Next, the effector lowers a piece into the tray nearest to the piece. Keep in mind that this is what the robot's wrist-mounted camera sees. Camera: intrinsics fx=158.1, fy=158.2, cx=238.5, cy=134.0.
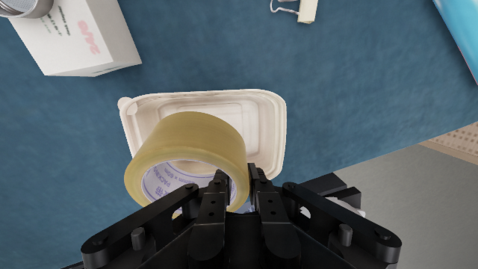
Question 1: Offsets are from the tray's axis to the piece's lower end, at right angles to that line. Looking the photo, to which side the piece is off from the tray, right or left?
Left
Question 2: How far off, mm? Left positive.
13 mm
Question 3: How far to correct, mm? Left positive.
-13 mm
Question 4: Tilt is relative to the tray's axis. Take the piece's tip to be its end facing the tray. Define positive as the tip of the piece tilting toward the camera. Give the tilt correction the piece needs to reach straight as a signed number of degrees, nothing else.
-15.5
